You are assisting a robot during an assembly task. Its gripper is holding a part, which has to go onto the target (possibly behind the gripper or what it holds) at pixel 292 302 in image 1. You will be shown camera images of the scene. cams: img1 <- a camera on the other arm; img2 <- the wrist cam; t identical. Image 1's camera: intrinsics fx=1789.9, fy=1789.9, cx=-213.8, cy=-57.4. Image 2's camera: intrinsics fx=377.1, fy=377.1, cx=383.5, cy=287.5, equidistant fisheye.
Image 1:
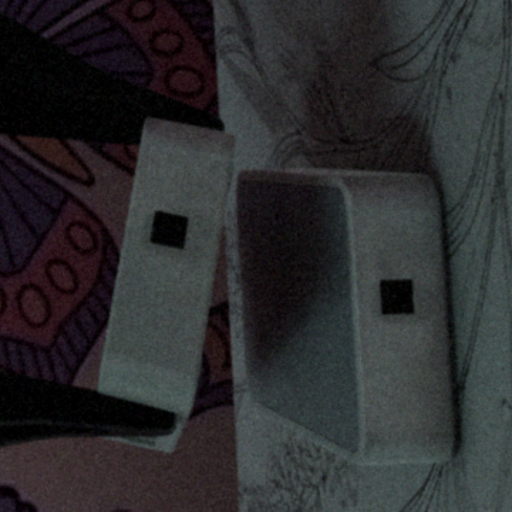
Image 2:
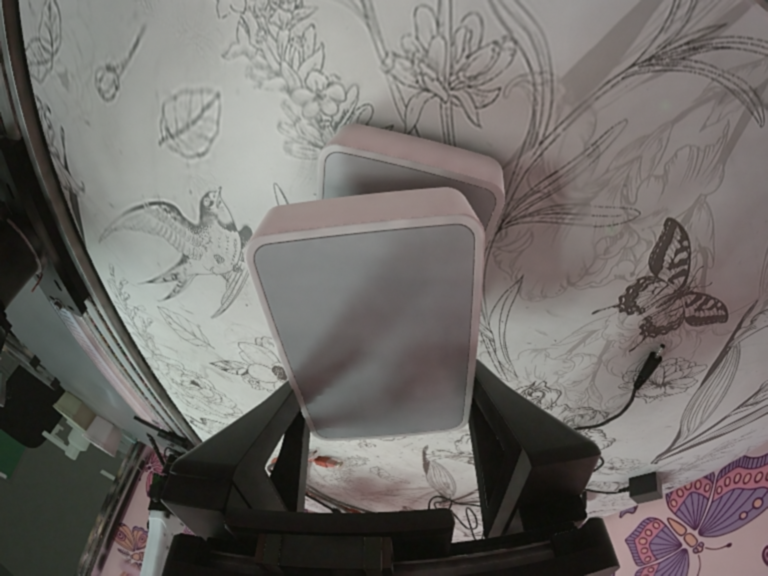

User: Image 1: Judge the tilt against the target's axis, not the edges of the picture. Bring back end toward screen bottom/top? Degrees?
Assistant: Toward screen bottom, 14°
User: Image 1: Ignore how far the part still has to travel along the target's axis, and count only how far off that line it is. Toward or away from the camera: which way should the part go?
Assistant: Away from the camera
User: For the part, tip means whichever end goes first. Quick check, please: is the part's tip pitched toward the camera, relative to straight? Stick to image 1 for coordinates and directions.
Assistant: Yes
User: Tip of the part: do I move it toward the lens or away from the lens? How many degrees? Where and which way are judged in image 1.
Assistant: Away from the lens, 12°
